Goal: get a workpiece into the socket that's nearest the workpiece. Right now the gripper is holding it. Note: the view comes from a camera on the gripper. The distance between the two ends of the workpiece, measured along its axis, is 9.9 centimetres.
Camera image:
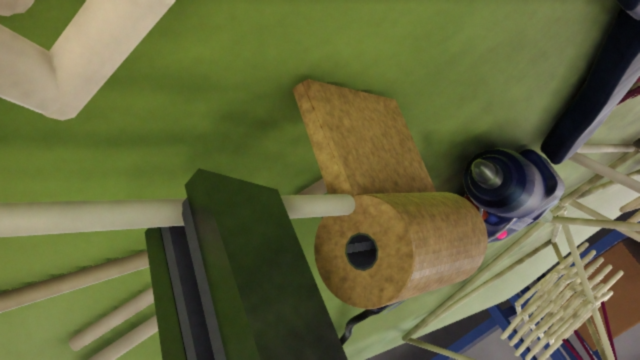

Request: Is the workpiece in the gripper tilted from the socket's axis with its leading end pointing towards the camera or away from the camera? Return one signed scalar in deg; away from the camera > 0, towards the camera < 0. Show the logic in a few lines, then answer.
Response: If it were straight, the workpiece would be seen about 30° from end-on
It's seen about 36° from end-on
Its tail end leans 36 - 30 = 6° away from the camera, so its leading end points towards the camera
Final answer: -6
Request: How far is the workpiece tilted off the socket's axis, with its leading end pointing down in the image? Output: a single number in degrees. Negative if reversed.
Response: 1
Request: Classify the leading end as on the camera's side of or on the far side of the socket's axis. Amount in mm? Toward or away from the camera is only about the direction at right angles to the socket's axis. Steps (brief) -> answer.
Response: Leading end at [348, 204], socket at [361, 251]
Gap along the axis ≈ 1.7 mm
Pushed straight in, it lands at [352, 204]
Its miss has a component of 3.6 px away from the camera
Scale that way ≈ 4.23 px/mm
Offset = 3.6 / 4.23 = 0.9 mm
Final answer: Far side, 0.9 mm
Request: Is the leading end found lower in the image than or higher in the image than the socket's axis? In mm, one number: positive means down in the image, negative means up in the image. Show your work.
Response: Leading end at [348, 204], socket at [361, 251]
Gap along the axis ≈ 1.7 mm
Pushed straight in, it lands at [352, 204]
Its miss has a component of 48.2 px up in the image
Scale that way ≈ 4.88 px/mm
Offset = 48.2 / 4.88 = 9.9 mm
Final answer: -9.9
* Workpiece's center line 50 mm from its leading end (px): [147, 213]
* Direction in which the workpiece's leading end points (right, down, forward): [0.62, 0.00, 0.78]
